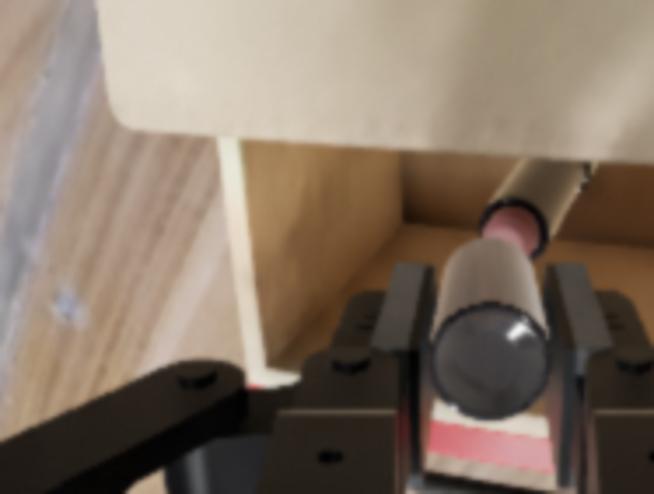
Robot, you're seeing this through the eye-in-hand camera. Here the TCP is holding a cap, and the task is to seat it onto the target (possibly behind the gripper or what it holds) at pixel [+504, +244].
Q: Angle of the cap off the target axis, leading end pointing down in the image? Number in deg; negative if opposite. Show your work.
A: Leading end at (488, 282)
50 mm back along its center line: (490, 352)
If it were straight, that would be at (395, 419)
The difference has a component of 70.9 px up in the image
At about 5.37 px/mm, that's 70.9 / 5.37 = 13.2 mm
Its tail end leans asin(13.2 / 50) = 15° that way, so its leading end points down in the image
Answer: 15

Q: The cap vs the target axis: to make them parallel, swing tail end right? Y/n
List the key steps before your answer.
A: Leading end at (488, 282)
50 mm back along its center line: (490, 352)
If it were straight, that would be at (395, 419)
The difference has a component of 88.8 px right
At about 6.29 px/mm, that's 88.8 / 6.29 = 14.1 mm
Its tail end leans asin(14.1 / 50) = 16° that way, so its leading end points left
Answer: no

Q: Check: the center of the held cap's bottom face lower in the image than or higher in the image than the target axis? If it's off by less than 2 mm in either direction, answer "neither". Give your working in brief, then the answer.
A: Leading end at (488, 282), target at (504, 244)
Gap along the axis ≈ 12.5 mm
Pushed straight on, it lands at (505, 257)
Its miss has a component of 12.2 px down in the image
Scale that way ≈ 4.25 px/mm
Offset = 12.2 / 4.25 = 2.9 mm
Answer: lower
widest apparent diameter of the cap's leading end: 92 px
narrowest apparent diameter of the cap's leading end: 89 px
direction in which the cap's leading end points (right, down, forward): [0.04, 0.00, 1.00]
